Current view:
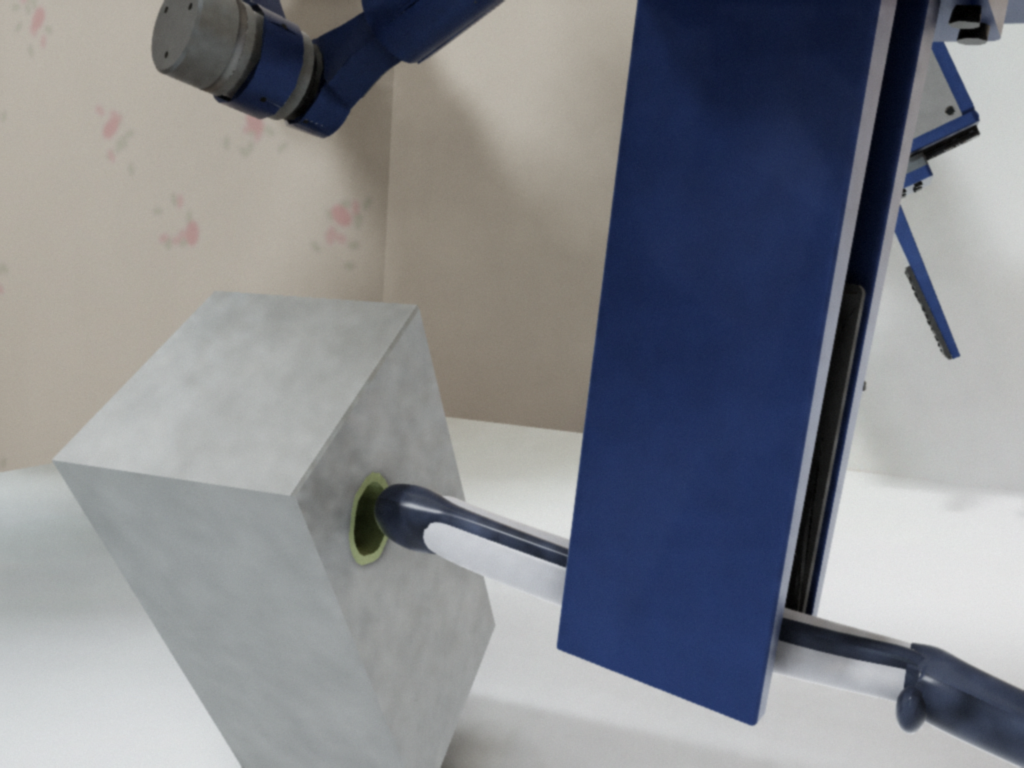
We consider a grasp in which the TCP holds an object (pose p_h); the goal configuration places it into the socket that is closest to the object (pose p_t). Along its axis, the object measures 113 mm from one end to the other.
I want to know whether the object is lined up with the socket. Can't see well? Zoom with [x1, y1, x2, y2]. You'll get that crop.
[240, 360, 630, 750]
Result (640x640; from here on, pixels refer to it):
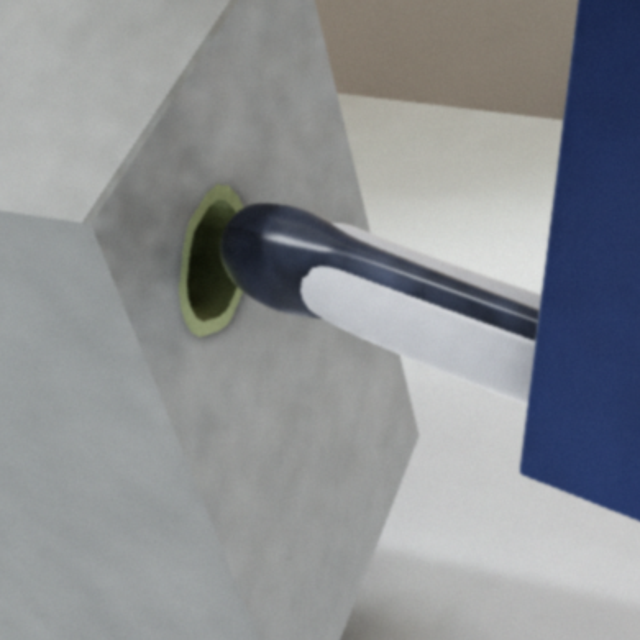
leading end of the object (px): [243, 244]
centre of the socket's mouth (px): [216, 261]
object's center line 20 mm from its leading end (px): [405, 297]
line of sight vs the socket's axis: 64 deg
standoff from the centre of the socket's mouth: 3.7 mm
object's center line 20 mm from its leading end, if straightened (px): [432, 273]
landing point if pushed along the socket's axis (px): [210, 239]
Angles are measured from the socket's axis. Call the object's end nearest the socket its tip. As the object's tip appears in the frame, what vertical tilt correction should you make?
Tip tilted down
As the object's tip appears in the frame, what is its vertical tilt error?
Tip tilted up
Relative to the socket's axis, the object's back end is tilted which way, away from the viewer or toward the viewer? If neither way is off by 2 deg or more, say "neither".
toward
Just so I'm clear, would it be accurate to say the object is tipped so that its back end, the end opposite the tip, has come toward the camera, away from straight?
Yes
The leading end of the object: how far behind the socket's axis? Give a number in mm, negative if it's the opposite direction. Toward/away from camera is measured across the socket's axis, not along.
-2.2
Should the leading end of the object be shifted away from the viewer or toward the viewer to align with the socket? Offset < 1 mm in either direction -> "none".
away
